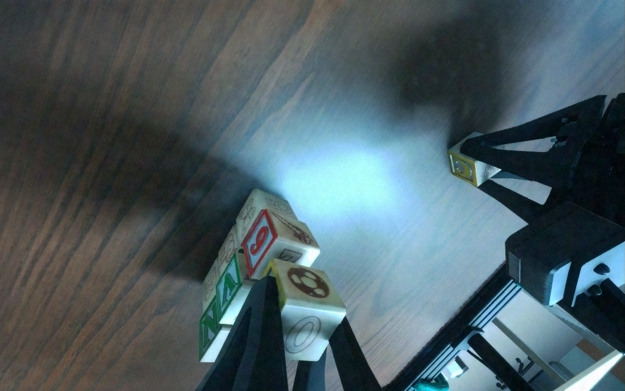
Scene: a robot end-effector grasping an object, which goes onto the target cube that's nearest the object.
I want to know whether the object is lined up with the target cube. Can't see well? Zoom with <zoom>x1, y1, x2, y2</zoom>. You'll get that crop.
<zoom>200, 200, 360, 360</zoom>
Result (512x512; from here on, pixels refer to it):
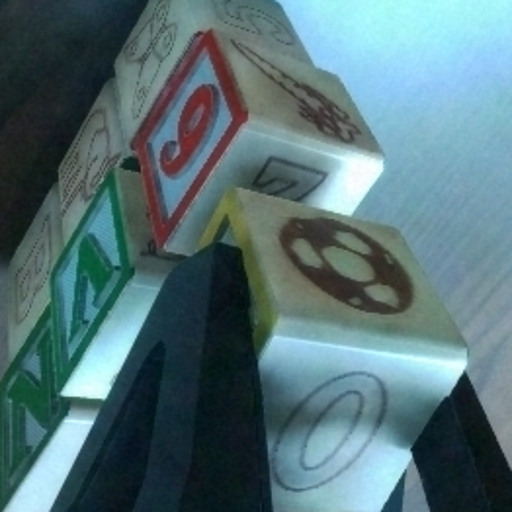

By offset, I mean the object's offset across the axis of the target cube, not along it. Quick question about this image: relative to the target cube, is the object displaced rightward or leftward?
It's displaced leftward.

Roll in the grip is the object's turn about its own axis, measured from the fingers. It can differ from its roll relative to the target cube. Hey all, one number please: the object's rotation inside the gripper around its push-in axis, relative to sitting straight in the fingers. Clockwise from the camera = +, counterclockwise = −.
-4.4°

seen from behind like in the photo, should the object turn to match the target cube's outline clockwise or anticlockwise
clockwise

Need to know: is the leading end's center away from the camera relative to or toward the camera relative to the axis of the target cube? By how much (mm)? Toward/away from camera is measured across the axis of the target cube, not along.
Away, 3 mm

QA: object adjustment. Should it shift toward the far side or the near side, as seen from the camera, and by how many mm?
Near side, 3 mm

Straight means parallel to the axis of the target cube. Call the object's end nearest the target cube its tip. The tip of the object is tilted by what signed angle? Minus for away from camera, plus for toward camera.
-7.3°

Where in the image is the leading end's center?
(275, 279)

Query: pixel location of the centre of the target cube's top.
(277, 207)

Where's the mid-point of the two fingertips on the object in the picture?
(307, 283)

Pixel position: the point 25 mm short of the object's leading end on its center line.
(319, 401)

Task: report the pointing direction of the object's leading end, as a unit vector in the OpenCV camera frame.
[-0.33, -0.35, 0.88]

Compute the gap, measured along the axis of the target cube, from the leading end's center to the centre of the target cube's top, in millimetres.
11 mm

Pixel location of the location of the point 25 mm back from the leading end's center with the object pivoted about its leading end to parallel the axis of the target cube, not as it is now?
(323, 416)

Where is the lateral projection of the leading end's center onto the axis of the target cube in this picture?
(296, 255)

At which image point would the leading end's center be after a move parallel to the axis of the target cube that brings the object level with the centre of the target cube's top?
(258, 230)

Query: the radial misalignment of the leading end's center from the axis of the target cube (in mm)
6 mm
